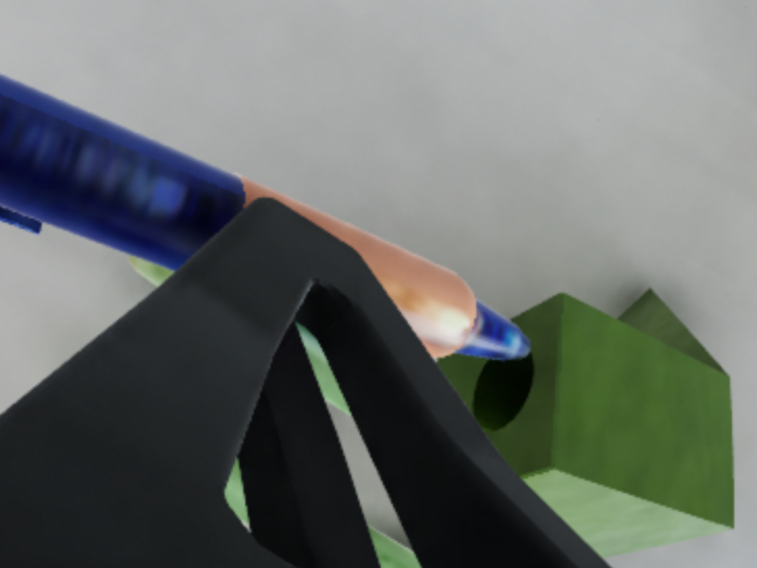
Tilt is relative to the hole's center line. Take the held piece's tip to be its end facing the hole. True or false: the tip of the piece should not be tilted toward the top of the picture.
True
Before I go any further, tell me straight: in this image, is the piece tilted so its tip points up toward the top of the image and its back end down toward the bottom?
Yes
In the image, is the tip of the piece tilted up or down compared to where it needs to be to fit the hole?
up
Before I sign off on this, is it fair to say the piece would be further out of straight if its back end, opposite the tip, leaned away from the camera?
No
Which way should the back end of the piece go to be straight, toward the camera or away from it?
Away from the camera, by 12°.
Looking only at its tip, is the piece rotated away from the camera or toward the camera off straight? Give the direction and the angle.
Away from the camera, 12°
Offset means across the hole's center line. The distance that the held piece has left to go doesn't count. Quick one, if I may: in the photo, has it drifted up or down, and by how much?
Up, 6.5 mm
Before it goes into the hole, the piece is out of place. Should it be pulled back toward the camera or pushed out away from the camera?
Pushed out
